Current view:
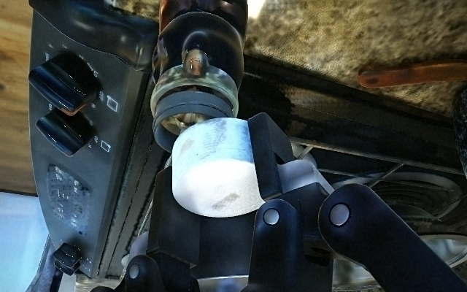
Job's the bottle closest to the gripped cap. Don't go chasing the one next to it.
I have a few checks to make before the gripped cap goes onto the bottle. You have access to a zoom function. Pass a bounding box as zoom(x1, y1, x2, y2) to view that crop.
zoom(140, 60, 350, 270)
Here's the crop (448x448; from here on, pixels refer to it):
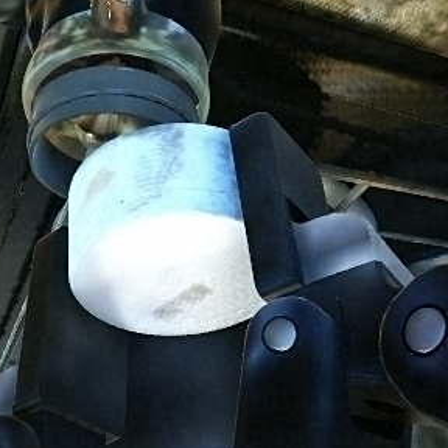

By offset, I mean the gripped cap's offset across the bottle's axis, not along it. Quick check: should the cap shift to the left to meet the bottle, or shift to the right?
It should shift to the left.

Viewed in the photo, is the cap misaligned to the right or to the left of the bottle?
Right

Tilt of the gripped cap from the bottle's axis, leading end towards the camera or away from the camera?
away

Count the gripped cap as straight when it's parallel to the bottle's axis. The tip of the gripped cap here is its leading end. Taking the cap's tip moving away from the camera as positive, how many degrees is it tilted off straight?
7°

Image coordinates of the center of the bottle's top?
(113, 165)

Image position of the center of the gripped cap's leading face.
(176, 198)

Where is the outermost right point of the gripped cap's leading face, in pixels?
(280, 197)

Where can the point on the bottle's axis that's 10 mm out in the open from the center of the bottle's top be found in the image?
(110, 207)

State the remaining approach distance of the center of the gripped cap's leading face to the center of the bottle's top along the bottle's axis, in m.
0.008 m

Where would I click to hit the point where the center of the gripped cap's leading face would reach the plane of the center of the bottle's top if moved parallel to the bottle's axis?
(176, 166)

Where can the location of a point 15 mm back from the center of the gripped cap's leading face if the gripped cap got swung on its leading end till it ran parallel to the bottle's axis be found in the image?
(175, 267)
